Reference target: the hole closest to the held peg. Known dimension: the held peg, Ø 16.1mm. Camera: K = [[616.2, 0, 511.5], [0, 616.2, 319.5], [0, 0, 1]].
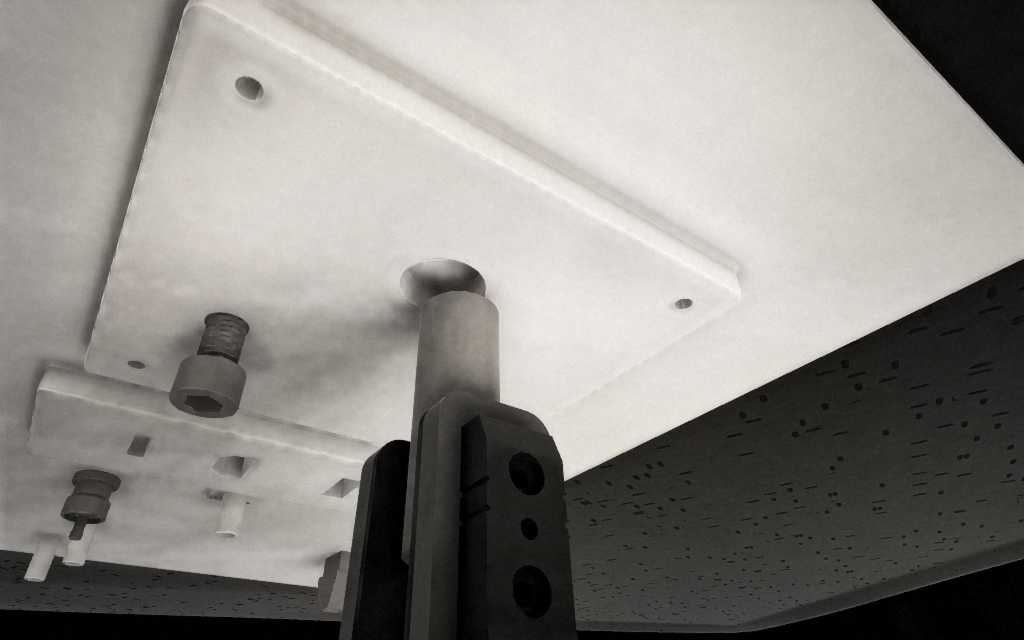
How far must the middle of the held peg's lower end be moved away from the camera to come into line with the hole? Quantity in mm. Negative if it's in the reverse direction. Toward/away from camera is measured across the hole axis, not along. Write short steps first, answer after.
Leading end at [460, 313], hole at [442, 287]
Gap along the axis ≈ 2.8 mm
Pushed straight in, it lands at [460, 302]
Its miss has a component of 14.5 px further from the camera
Scale that way ≈ 2.96 px/mm
Offset = 14.5 / 2.96 = 4.9 mm
Answer: -4.9

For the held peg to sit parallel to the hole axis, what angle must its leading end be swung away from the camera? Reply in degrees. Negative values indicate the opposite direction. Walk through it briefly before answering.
Leading end at [460, 313]
10 mm back along its center line: [458, 354]
If it were straight, that would be at [458, 354]
The difference has a component of 0.2 px nearer to the camera
At about 2.7 px/mm, that's 0.2 / 2.7 = 0.1 mm
Its rear end leans asin(0.1 / 10) = 1° that way, so its leading end points further from the camera
Answer: -1
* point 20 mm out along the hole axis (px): [437, 372]
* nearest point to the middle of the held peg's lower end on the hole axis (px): [442, 298]
